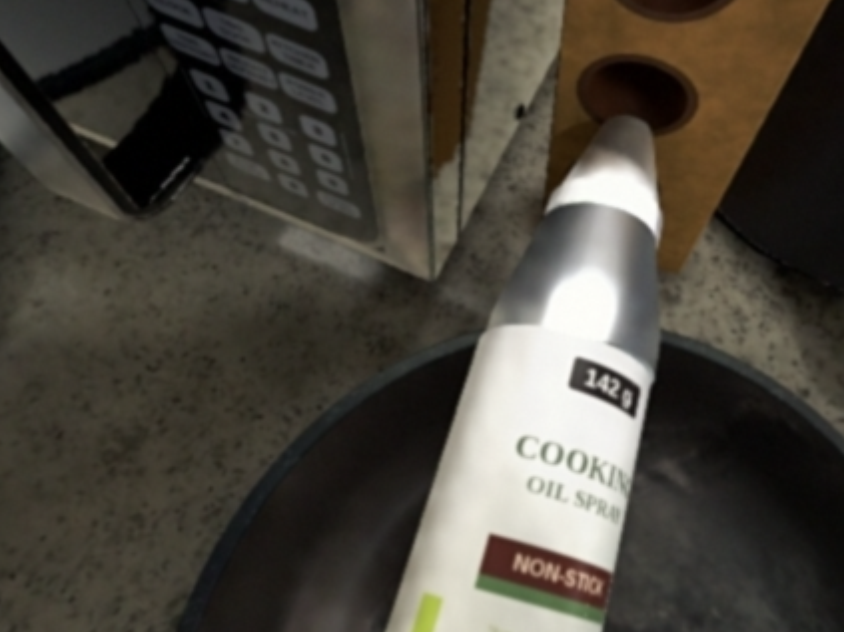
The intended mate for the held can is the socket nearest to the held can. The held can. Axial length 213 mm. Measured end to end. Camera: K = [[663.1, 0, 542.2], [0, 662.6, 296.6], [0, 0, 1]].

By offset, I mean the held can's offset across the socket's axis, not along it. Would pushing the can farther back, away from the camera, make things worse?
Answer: Yes

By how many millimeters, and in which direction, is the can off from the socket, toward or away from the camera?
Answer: 9.0 mm away from the camera

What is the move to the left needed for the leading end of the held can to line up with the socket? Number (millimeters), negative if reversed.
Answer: -0.2

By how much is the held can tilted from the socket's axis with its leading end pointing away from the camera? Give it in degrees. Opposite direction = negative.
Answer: 0

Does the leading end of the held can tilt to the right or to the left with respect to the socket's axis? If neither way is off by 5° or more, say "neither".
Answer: neither

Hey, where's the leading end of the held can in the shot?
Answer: (628, 128)

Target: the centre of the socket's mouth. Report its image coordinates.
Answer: (636, 98)

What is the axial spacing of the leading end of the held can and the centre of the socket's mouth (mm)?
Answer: 6.6 mm

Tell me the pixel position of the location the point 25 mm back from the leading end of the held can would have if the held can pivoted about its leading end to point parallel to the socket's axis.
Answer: (614, 184)

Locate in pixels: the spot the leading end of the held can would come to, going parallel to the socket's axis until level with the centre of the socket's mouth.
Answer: (631, 114)
